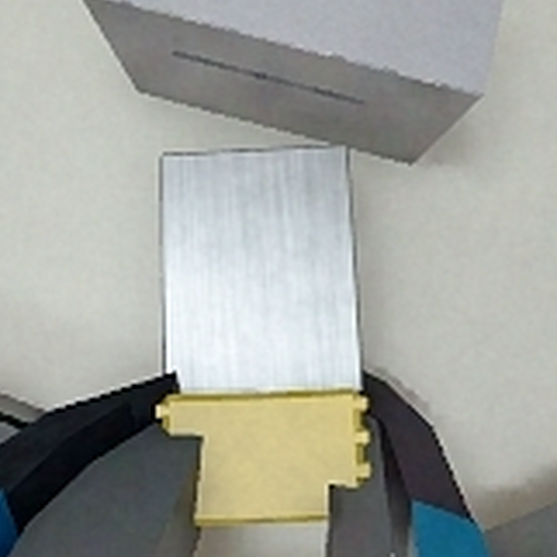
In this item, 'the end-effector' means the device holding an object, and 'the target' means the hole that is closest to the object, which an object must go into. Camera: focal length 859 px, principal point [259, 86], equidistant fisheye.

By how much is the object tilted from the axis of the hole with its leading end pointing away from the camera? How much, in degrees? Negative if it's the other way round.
+8
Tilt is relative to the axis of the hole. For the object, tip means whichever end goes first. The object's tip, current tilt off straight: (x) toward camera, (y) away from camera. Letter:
y
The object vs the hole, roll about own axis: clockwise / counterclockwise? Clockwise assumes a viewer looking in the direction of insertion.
counterclockwise
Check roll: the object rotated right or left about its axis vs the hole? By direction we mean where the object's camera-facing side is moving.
left
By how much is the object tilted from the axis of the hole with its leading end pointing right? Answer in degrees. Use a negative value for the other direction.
-17
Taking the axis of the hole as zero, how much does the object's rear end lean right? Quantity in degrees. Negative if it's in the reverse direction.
+17
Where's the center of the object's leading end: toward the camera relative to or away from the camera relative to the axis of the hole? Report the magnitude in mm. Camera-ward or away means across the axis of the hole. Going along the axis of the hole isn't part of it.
Unclear from this view: somewhere between 1 mm away and 15 mm away. A closer look or another angle would help.
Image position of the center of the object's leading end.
[253, 150]
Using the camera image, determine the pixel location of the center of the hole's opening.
[268, 78]
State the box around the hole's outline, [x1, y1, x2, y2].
[169, 49, 369, 106]
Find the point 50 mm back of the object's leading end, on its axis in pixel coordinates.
[262, 365]
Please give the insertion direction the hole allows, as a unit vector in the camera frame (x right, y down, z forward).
[0.26, -0.94, 0.24]
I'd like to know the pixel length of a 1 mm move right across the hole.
4.5
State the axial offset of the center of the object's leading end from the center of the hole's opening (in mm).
14 mm
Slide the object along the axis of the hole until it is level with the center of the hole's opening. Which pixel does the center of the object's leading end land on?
[270, 92]
